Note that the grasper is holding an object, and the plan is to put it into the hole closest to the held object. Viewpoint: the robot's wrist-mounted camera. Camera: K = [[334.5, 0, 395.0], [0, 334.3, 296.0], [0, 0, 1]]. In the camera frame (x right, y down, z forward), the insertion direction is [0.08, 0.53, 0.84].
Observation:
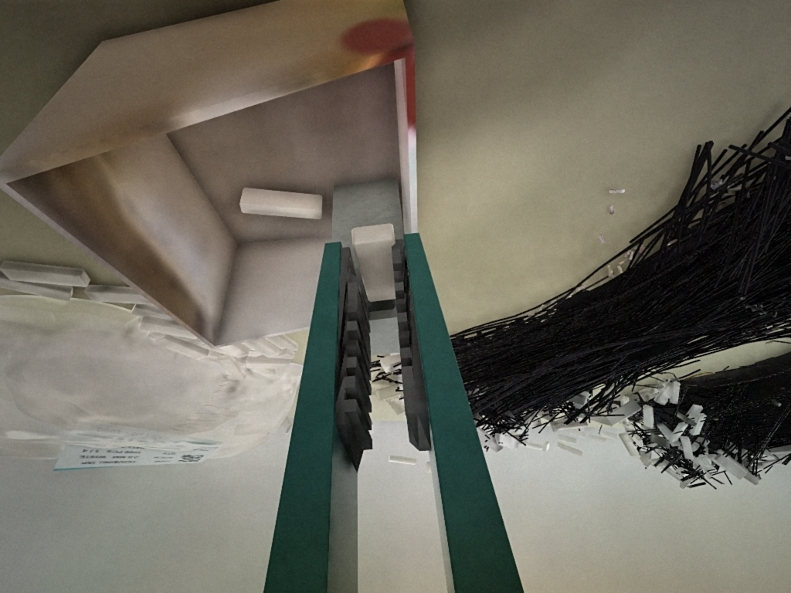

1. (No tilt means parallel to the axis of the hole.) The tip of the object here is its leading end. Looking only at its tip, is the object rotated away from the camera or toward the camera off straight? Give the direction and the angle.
Away from the camera, 5°
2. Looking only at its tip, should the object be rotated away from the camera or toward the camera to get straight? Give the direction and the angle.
Toward the camera, 5°
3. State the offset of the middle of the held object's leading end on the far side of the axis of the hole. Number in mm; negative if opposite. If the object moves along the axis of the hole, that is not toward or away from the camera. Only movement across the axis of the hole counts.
1.8
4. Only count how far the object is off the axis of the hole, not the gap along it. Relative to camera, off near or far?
Far
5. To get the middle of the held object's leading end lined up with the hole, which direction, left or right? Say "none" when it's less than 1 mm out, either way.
left
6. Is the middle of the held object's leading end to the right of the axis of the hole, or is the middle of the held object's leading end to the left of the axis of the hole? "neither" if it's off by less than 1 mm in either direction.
right
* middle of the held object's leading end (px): (383,293)
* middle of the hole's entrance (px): (376,301)
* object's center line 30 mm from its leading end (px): (373,238)
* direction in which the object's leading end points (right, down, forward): [0.05, 0.45, 0.89]
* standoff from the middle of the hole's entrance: 1.1 mm
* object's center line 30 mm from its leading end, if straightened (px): (370,230)
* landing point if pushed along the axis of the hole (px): (384,295)
